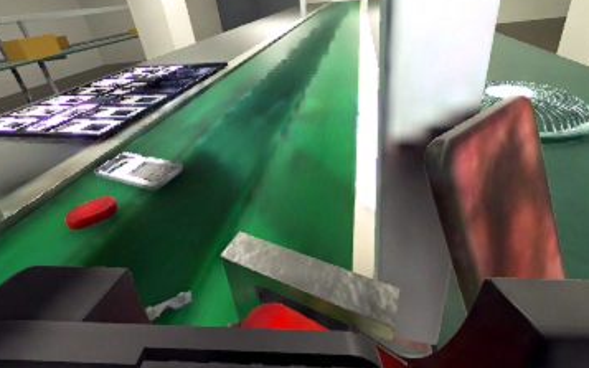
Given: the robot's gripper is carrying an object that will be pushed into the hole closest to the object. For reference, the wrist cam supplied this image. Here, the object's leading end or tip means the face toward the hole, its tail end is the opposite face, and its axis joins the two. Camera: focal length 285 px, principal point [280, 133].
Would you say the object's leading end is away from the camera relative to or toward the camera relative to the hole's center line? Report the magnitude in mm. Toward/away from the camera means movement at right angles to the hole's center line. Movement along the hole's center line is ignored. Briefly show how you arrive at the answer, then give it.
Leading end at [309, 323], hole at [300, 312]
Gap along the axis ≈ 8.6 mm
Pushed straight in, it lands at [315, 307]
Its miss has a component of 11.8 px toward the camera
Scale that way ≈ 0.95 px/mm
Offset = 11.8 / 0.95 = 12.4 mm
So: Toward, 12.4 mm
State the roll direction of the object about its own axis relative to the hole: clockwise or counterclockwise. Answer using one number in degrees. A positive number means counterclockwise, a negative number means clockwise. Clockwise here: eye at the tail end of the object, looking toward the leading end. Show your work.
Across its leading end, its midline runs from [276, 305] to [344, 343]
Matched to the hole, that would run from [277, 308] to [344, 341]
So it's rolled about 8° clockwise
So: -8
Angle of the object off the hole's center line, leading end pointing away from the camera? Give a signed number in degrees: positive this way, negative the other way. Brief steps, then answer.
Leading end at [309, 323]
10 mm back along its center line: [300, 343]
If it were straight, that would be at [300, 344]
The difference has a component of 0.1 px toward the camera
At about 0.94 px/mm, that's 0.1 / 0.94 = 0.1 mm
Its tail end leans asin(0.1 / 10) = 1° that way, so its leading end points away from the camera
So: 1
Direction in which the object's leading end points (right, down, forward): [0.47, -0.44, 0.77]
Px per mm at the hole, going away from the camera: 0.9
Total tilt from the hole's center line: 1°
